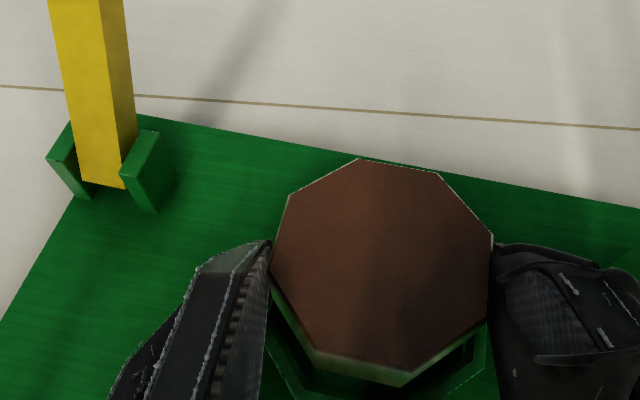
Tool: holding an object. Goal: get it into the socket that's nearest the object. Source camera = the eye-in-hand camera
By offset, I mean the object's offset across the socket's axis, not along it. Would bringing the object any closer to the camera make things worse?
No

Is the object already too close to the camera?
No
